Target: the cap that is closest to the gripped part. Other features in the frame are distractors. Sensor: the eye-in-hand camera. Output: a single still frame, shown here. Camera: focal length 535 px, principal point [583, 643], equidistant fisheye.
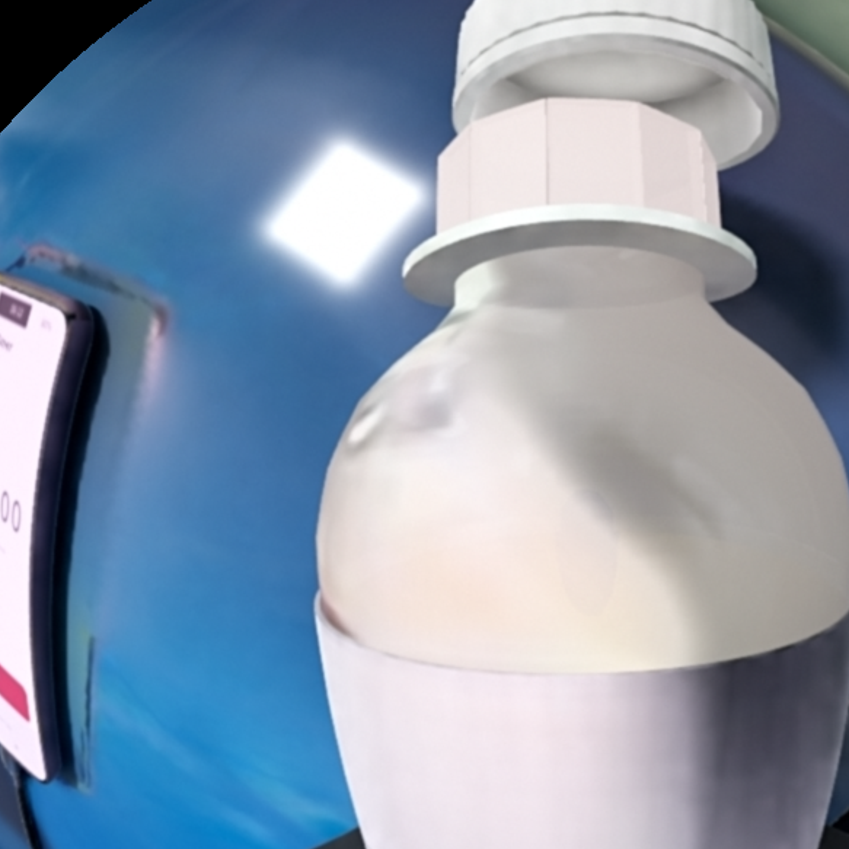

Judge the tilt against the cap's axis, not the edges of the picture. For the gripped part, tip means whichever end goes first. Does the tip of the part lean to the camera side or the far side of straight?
It leans to the far side, by 2°.
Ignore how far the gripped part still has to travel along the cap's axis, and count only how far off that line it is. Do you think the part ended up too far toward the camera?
No
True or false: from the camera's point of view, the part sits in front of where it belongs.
False
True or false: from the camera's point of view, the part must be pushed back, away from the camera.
False
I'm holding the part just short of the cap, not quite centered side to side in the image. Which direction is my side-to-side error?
Leftward.
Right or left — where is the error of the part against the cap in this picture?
Left
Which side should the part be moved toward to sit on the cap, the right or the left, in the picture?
right
